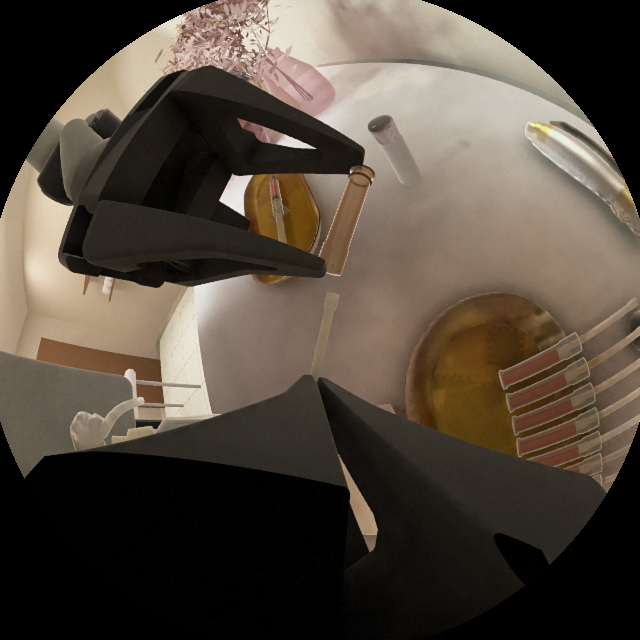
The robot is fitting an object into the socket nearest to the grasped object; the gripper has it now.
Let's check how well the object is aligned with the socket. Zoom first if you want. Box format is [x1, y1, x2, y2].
[260, 250, 400, 390]
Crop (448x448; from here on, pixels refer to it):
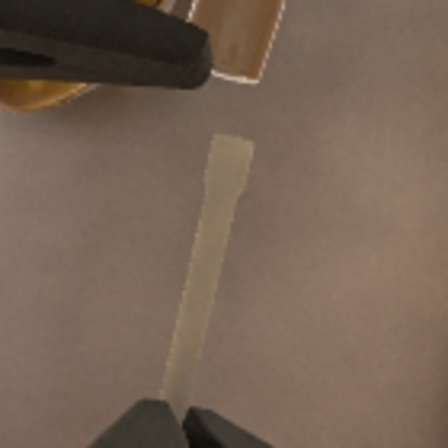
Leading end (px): (234, 136)
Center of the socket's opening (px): (217, 66)
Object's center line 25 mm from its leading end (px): (181, 371)
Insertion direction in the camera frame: [0.29, -0.96, -0.05]
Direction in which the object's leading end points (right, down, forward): [0.21, -0.97, -0.13]
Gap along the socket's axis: 7 mm
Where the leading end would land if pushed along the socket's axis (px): (253, 71)
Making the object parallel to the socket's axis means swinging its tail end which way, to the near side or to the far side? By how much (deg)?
Near side, 5°
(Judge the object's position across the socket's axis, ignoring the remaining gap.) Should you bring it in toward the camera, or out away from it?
Out away from it
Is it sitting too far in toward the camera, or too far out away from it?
Too far in toward the camera
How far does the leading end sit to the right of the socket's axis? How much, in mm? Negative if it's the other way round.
+4
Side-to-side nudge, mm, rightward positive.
-4 mm
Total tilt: 6°
